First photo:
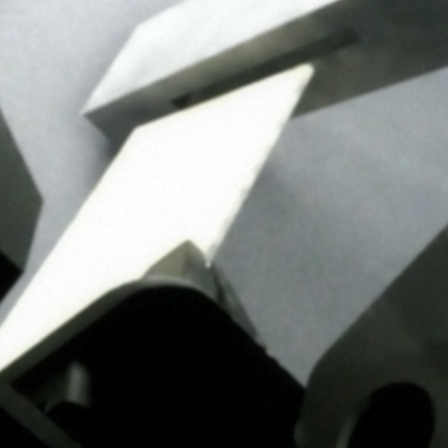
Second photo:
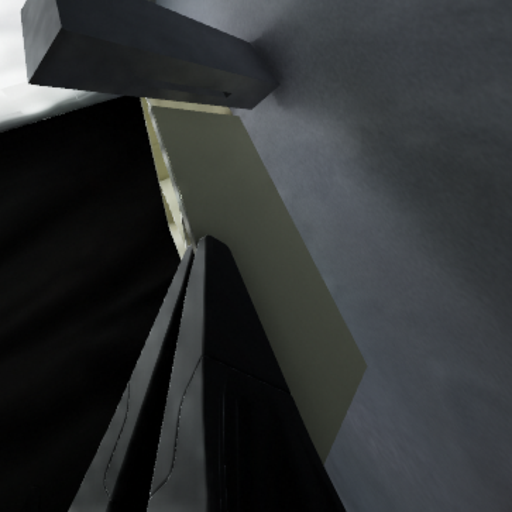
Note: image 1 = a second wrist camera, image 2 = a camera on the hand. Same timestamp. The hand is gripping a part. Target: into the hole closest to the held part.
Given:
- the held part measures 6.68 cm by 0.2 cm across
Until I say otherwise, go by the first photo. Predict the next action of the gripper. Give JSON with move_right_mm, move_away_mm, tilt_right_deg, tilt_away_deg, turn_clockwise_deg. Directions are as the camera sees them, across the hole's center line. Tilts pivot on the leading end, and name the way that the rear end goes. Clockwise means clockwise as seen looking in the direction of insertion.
{"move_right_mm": 5.6, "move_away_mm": -3.1, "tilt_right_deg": 2, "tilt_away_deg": 2, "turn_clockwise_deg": -1}
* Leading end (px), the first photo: (216, 102)
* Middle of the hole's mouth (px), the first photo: (256, 74)
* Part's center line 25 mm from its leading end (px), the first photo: (171, 174)
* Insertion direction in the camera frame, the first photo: [0.39, -0.70, 0.60]
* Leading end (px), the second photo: (200, 112)
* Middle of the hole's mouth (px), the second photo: (188, 89)
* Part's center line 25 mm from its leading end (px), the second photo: (220, 158)
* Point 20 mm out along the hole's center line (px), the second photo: (204, 121)
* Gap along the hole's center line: 11.5 mm
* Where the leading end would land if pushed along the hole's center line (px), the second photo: (191, 94)
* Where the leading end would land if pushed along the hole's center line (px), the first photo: (233, 70)
